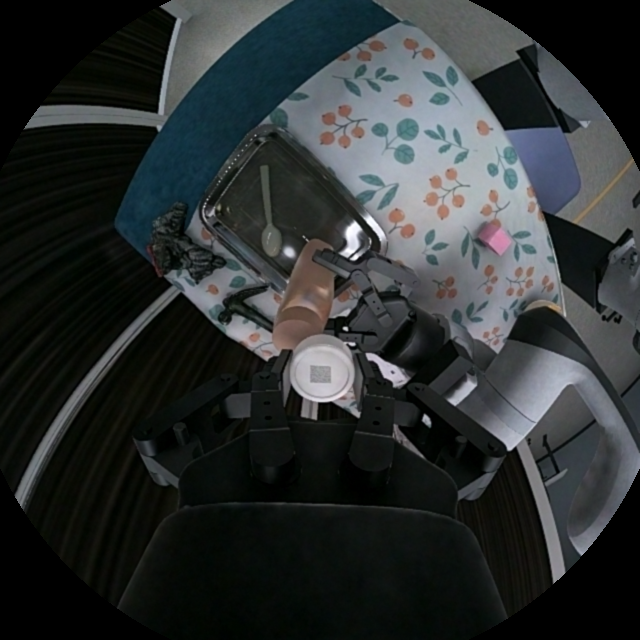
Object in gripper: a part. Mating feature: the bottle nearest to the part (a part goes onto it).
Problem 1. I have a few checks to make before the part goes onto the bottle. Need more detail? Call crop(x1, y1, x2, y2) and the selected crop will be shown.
crop(250, 280, 420, 450)
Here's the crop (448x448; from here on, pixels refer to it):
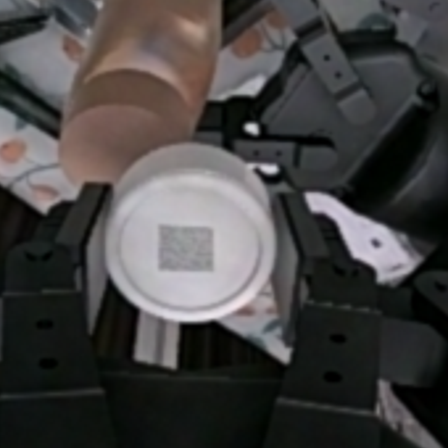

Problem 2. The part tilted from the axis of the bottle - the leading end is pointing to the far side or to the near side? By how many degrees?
far side, 19°

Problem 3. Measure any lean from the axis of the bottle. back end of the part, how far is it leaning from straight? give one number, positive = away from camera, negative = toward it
-19°

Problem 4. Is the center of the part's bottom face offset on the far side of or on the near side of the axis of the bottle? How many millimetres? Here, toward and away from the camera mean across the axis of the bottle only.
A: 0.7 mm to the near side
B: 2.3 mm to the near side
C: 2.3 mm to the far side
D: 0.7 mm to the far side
C

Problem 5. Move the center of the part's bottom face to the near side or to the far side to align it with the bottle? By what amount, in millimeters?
near side, 2.3 mm

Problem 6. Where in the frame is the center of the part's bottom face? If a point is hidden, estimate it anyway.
[190, 218]

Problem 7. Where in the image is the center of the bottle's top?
[122, 160]

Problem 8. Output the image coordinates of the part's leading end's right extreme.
[269, 228]

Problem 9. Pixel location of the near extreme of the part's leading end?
[202, 143]

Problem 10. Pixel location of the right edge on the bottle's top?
[189, 169]

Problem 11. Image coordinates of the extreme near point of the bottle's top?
[127, 104]

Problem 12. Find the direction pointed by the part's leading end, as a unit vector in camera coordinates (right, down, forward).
[0.02, -0.26, 0.96]

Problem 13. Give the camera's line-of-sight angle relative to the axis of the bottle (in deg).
40°

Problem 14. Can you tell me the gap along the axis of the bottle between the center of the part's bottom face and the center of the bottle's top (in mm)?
17.0 mm

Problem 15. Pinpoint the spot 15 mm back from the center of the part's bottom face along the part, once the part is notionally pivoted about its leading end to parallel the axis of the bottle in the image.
[187, 262]

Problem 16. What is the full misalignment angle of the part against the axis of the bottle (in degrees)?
19°
